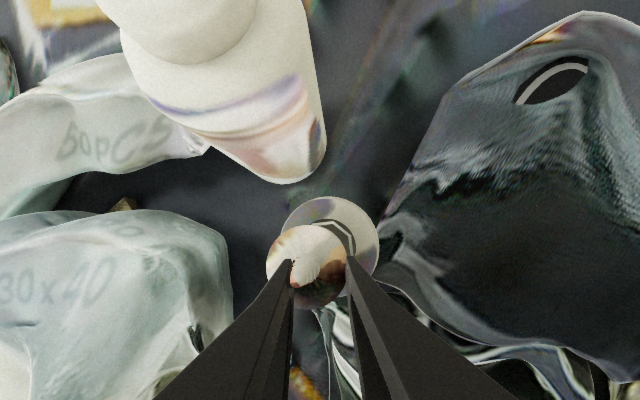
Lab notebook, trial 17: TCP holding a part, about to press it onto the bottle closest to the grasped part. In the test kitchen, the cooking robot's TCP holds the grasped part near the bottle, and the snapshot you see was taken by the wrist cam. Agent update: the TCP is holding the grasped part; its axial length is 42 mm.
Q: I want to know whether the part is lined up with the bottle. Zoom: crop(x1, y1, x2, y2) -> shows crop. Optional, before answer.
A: crop(240, 210, 370, 340)
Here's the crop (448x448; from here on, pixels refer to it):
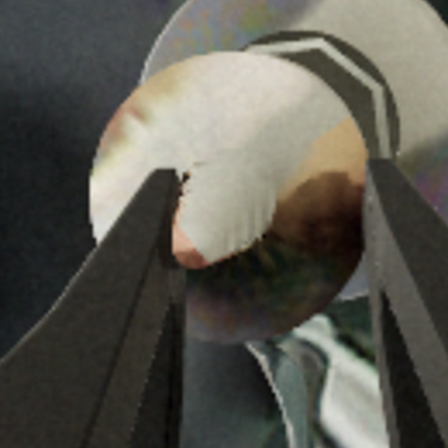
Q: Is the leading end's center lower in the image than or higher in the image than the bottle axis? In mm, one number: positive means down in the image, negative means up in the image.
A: +5.5
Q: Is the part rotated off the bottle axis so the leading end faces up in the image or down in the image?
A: Up
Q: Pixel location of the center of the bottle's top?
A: (294, 135)
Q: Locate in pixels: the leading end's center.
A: (241, 180)
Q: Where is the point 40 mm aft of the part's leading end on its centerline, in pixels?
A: (196, 242)
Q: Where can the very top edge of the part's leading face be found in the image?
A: (241, 51)
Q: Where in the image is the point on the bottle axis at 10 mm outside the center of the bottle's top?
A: (290, 140)
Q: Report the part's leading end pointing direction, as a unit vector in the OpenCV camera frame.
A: [0.07, 0.09, 0.99]
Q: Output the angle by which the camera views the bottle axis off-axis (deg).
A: 5 deg
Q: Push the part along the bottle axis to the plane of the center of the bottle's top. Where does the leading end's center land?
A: (250, 170)
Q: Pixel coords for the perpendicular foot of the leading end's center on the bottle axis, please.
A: (289, 141)
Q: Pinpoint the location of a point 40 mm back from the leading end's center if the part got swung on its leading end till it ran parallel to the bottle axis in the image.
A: (193, 230)
